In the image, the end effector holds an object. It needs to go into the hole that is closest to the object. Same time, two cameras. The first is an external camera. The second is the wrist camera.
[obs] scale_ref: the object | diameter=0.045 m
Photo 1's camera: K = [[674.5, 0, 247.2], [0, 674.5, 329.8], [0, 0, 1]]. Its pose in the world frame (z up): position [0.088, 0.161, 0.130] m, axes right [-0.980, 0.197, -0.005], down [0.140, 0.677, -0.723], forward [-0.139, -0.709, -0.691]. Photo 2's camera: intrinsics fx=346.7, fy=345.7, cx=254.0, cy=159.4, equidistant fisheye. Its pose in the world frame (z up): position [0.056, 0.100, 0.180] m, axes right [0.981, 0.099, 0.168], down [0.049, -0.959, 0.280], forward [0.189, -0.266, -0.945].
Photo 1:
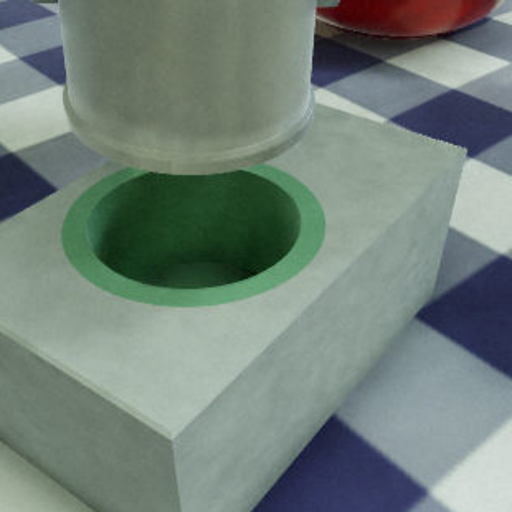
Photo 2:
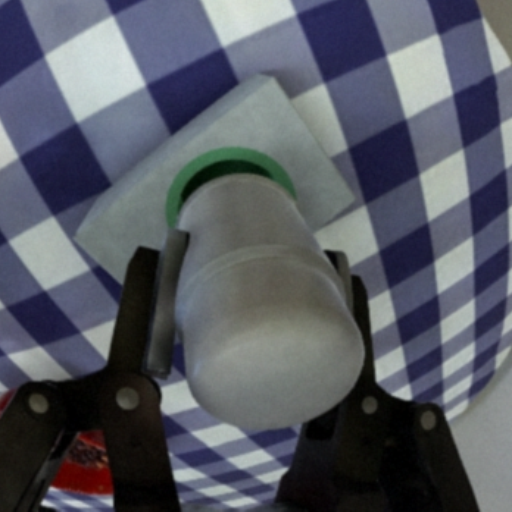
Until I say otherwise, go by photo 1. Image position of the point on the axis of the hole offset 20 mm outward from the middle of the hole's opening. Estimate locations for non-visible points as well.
(188,133)
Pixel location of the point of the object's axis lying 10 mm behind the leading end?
(189,49)
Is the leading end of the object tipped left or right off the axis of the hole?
left
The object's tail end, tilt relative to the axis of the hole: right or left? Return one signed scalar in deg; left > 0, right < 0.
-2
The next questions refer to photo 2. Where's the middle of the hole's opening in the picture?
(232,211)
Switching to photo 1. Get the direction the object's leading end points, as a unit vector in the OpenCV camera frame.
[-0.04, 0.66, 0.75]
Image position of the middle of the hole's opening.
(194,220)
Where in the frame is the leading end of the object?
(190,102)
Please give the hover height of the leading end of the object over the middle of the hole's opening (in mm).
27.7
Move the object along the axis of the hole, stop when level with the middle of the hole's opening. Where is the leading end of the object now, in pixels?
(199,228)
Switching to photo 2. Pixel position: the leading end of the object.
(240,236)
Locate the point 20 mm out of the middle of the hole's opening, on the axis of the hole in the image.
(238,234)
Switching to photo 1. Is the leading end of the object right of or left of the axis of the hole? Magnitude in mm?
0.9 mm right
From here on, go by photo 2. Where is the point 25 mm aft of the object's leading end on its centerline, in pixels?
(249,271)
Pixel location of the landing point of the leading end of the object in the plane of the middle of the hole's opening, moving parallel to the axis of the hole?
(231,204)
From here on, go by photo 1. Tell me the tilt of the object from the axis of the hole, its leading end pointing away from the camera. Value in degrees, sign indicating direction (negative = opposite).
5
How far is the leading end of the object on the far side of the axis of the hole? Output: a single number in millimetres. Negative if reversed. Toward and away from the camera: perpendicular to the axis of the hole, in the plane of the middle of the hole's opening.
-3.2
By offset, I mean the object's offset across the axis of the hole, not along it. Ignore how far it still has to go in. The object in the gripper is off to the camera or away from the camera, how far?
To the camera, 3.2 mm.
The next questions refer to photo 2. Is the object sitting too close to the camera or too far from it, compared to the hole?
Too close
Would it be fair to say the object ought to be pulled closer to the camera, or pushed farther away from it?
pushed
